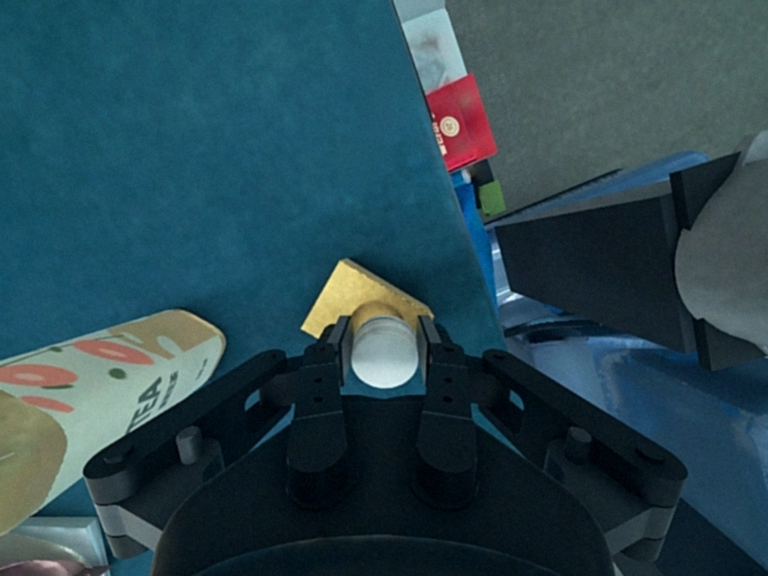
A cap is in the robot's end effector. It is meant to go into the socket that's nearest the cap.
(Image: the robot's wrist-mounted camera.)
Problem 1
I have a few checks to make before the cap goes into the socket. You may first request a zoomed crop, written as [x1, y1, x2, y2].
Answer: [330, 280, 450, 400]
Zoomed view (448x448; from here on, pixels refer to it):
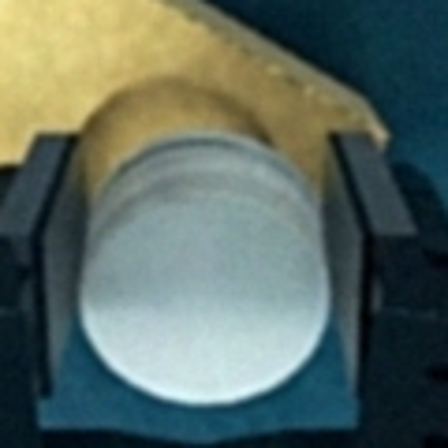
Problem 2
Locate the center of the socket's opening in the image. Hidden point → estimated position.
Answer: (172, 179)
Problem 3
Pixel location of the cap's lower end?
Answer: (204, 235)
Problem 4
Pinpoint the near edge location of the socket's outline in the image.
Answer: (179, 75)
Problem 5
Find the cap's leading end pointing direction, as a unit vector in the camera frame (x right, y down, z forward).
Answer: [0.00, -0.36, 0.93]
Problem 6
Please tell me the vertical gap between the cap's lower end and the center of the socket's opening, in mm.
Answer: 35.3 mm
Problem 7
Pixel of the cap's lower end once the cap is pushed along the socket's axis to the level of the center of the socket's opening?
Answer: (205, 171)
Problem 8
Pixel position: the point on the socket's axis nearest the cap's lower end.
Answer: (164, 244)
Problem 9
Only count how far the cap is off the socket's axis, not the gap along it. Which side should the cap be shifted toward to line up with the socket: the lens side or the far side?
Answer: the far side
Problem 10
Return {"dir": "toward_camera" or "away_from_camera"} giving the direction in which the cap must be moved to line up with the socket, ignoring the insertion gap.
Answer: {"dir": "away_from_camera"}
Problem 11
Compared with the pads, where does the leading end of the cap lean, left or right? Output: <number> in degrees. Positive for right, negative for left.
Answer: 0
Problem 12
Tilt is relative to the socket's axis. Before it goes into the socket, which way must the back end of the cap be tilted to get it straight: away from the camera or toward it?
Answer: The back end must be tilted 12° toward the camera.
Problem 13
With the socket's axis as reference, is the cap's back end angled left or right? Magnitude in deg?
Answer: Right, 1°
